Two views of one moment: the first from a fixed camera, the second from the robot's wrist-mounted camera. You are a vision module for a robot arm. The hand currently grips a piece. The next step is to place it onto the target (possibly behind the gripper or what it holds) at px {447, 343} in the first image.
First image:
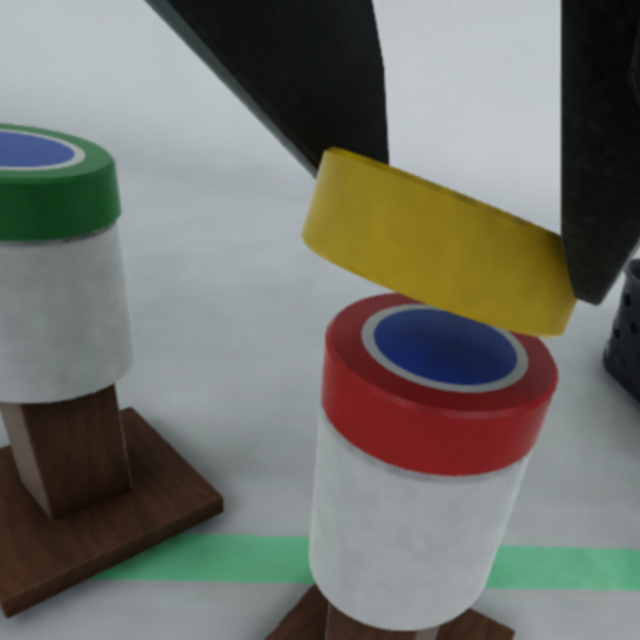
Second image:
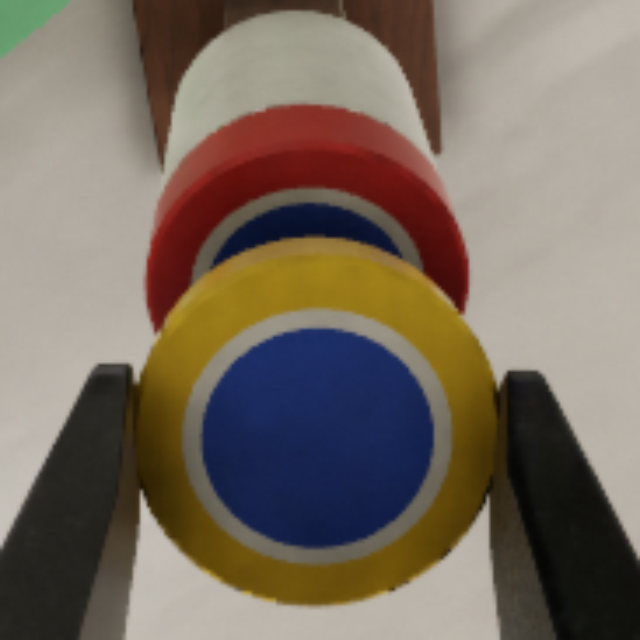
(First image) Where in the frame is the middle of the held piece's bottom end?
[436, 288]
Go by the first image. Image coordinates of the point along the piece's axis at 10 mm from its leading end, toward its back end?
[459, 223]
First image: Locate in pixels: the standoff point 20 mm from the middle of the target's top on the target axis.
[470, 232]
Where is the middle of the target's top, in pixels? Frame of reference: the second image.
[308, 294]
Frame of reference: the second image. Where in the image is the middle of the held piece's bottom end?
[314, 406]
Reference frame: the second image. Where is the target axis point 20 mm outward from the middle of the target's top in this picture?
[316, 388]
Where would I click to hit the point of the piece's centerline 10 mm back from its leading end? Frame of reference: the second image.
[316, 432]
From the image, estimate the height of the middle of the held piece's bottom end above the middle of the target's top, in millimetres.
12.8 mm
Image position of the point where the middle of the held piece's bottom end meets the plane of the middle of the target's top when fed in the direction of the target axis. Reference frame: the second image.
[309, 346]
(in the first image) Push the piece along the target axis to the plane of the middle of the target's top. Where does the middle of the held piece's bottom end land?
[423, 359]
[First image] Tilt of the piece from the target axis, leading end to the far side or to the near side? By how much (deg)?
near side, 18°
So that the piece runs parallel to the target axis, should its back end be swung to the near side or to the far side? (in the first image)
near side
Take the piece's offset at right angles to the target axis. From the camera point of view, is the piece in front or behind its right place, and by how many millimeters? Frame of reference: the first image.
In front, 6.9 mm
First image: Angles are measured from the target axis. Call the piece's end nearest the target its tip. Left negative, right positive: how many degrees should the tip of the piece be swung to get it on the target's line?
8°
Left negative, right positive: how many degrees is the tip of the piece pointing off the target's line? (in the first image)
-8°
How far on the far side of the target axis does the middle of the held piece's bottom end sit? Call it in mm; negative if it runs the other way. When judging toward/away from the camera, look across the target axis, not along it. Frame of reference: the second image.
7.7
